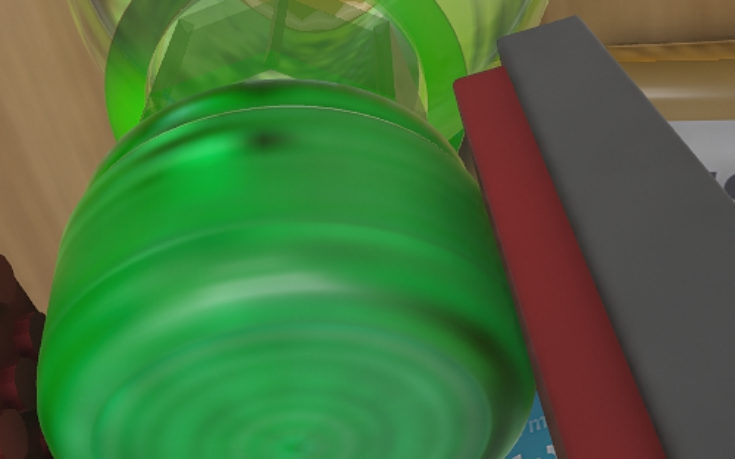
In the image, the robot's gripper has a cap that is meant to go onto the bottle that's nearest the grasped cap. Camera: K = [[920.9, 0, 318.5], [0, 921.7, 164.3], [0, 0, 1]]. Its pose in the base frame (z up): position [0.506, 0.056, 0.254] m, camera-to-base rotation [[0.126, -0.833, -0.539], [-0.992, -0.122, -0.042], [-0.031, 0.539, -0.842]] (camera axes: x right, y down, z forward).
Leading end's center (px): [280, 235]
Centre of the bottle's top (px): [275, 197]
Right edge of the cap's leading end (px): [470, 239]
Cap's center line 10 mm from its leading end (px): [287, 347]
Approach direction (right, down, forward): [0.03, -0.54, 0.84]
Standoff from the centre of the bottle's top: 4.7 mm
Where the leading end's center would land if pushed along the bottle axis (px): [284, 197]
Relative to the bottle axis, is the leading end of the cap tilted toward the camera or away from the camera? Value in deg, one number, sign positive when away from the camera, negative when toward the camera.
-8
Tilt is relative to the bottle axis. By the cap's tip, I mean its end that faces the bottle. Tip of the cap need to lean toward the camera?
No
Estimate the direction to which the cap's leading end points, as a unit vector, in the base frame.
[0.14, 0.13, -0.98]
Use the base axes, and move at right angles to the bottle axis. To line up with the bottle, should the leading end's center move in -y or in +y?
+y
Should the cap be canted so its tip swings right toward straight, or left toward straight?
Right
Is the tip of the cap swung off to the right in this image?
No.
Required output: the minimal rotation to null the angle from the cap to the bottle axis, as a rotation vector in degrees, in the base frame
[-7, 8, 0]
